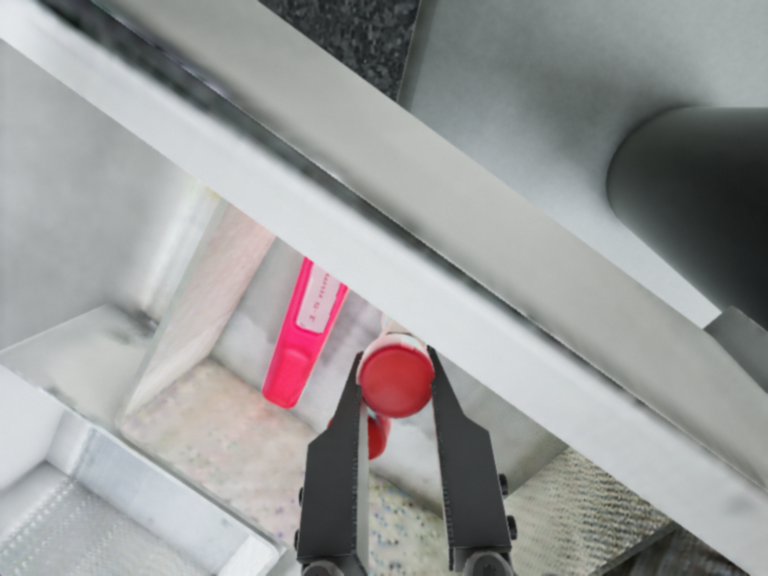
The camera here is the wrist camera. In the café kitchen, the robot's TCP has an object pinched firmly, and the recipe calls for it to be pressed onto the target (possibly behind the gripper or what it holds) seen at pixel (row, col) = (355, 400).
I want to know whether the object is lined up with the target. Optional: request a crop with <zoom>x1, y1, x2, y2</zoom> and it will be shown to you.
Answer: <zoom>350, 300, 470, 420</zoom>
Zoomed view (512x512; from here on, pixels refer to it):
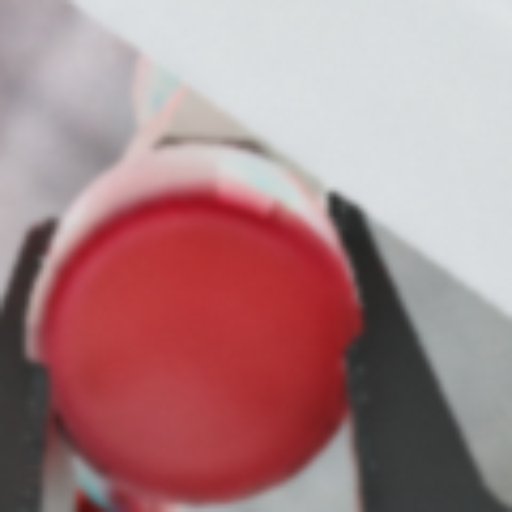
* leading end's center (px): (199, 293)
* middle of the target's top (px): (215, 235)
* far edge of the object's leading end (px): (150, 435)
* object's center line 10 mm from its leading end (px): (195, 336)
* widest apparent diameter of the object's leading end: 312 px
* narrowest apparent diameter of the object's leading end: 299 px
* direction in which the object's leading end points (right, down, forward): [0.05, -0.12, 0.99]
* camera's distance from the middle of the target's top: 15.2 cm
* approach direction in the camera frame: [0.22, -0.36, 0.91]
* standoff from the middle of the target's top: 8.1 mm
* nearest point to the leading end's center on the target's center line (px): (195, 289)
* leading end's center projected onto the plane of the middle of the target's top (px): (219, 238)
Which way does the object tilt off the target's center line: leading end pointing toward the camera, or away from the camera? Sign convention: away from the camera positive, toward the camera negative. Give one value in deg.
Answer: 17
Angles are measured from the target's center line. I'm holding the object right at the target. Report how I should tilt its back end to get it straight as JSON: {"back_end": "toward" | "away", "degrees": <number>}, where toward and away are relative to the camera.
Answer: {"back_end": "away", "degrees": 17}
